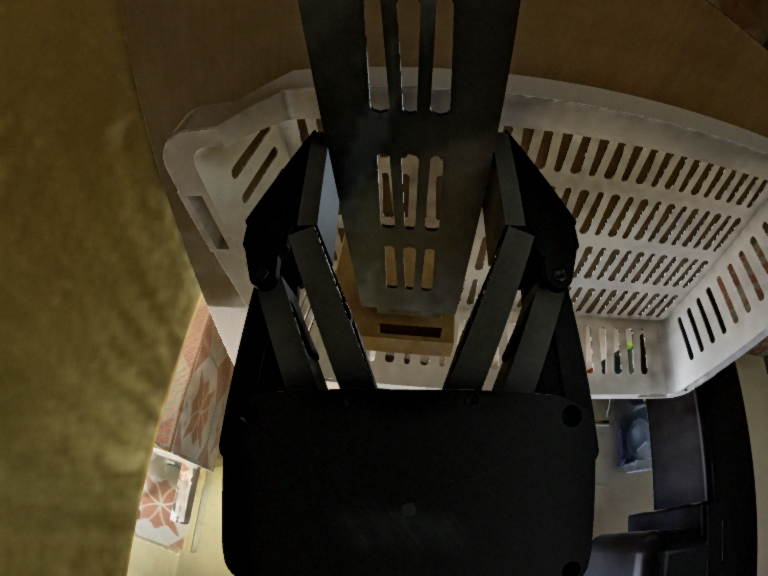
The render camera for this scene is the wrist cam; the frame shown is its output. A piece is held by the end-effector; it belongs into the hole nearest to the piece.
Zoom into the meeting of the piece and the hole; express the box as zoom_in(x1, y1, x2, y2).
zoom_in(290, 100, 570, 380)
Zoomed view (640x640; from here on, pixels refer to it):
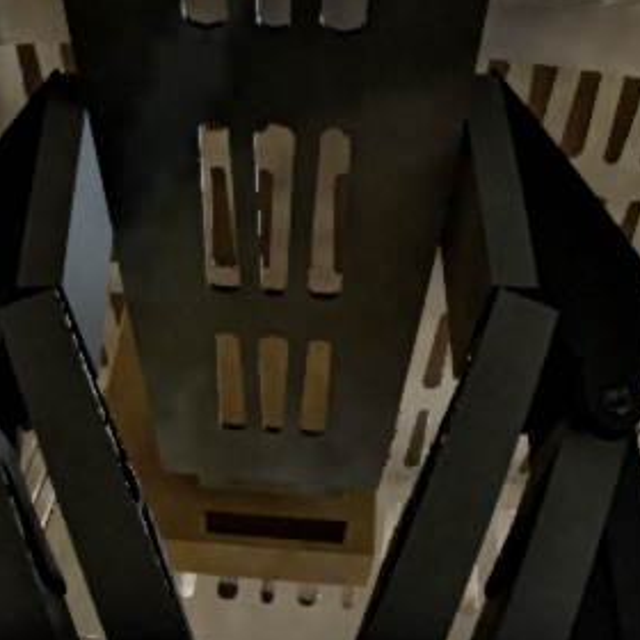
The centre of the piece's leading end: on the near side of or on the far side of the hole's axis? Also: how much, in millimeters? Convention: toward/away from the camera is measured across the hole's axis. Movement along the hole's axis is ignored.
Far side, 5 mm
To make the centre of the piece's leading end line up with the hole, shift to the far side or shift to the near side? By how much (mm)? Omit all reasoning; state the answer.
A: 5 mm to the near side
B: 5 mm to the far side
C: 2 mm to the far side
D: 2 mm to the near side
A
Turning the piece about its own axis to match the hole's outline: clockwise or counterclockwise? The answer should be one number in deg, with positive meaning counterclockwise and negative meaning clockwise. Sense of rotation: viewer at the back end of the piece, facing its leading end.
1
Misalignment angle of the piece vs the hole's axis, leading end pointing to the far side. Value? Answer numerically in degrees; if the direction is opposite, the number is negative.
5
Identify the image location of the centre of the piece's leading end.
x=273, y=483
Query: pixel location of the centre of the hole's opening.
x=274, y=527
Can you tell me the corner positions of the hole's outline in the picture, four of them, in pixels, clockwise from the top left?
x=204, y=510, x=347, y=521, x=345, y=543, x=201, y=532
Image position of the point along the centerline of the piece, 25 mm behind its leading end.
x=274, y=438
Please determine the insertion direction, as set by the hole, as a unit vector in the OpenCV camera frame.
[0.05, 0.55, 0.84]
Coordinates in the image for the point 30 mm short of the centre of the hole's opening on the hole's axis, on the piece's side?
x=275, y=471
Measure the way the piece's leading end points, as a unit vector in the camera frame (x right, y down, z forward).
[0.05, 0.48, 0.88]
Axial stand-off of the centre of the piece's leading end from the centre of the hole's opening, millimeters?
16 mm
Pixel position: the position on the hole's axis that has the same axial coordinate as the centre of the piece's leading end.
x=275, y=499
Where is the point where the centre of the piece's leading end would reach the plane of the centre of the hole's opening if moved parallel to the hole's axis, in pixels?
x=273, y=511
